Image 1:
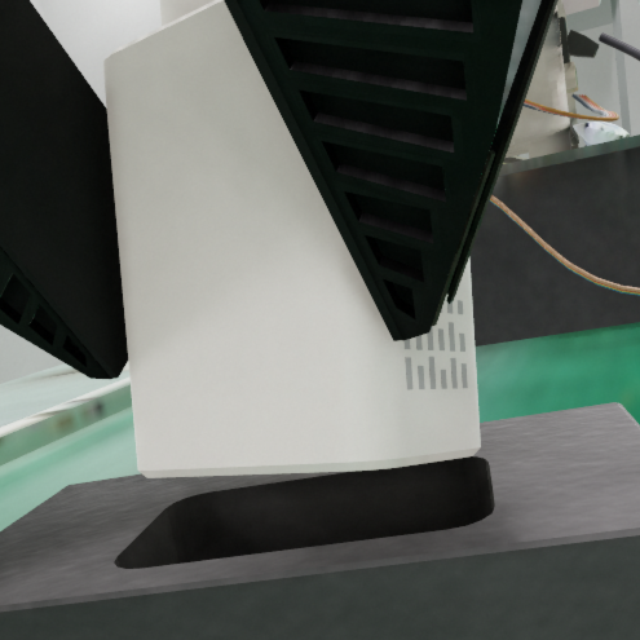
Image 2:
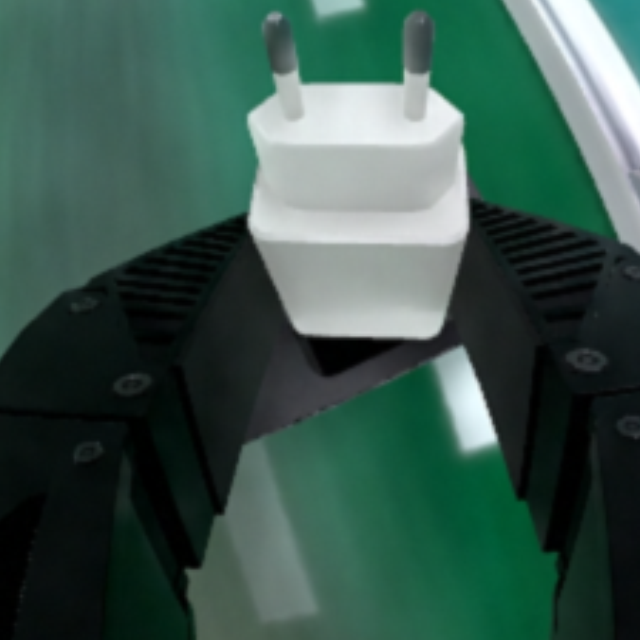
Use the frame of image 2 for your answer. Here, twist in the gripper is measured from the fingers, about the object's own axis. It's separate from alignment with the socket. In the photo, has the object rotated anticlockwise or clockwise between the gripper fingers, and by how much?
It has rotated 5° clockwise between the fingers.

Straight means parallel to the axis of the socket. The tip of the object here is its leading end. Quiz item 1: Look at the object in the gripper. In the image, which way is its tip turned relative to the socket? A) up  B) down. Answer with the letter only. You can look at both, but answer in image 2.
B

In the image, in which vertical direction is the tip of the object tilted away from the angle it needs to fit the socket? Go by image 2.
Down

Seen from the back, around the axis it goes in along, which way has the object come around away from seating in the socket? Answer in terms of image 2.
Clockwise

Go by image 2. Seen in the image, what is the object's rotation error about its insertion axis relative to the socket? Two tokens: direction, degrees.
clockwise 28

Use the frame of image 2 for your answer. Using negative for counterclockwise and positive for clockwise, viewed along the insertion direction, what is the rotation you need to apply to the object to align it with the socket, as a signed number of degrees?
-28°
